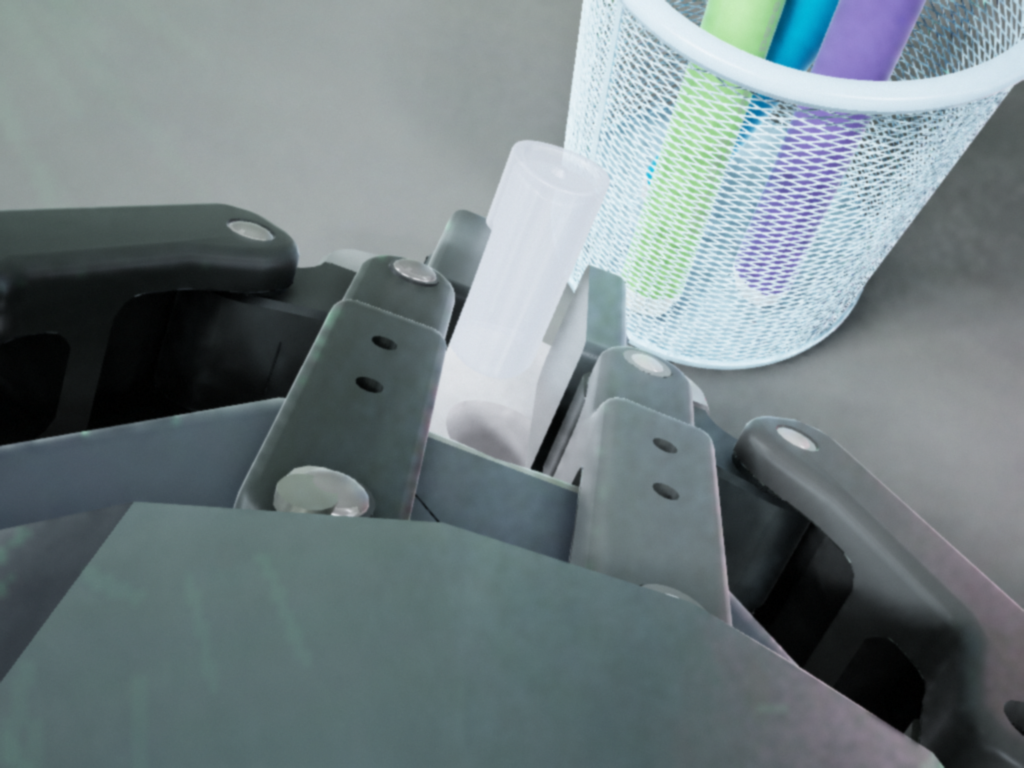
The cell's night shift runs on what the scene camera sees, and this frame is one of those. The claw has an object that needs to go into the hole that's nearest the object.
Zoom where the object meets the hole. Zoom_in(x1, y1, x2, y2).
zoom_in(220, 60, 720, 560)
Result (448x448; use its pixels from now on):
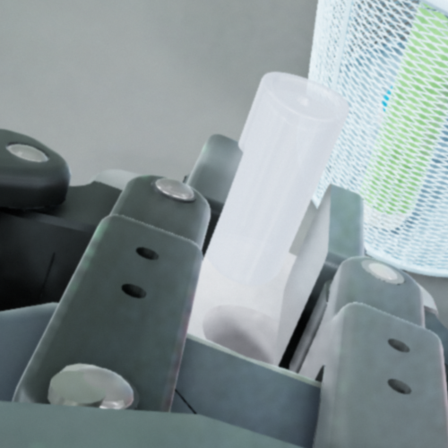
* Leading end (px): (241, 259)
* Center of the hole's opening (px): (245, 337)
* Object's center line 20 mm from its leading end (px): (277, 167)
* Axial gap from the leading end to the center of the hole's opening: 16.2 mm
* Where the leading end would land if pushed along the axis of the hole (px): (216, 317)
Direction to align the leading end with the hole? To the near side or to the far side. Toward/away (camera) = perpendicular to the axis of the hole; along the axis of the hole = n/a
Near side
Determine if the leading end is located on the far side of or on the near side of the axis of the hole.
Far side
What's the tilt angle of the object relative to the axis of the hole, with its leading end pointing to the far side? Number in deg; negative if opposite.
-8.2
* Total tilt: 8.3°
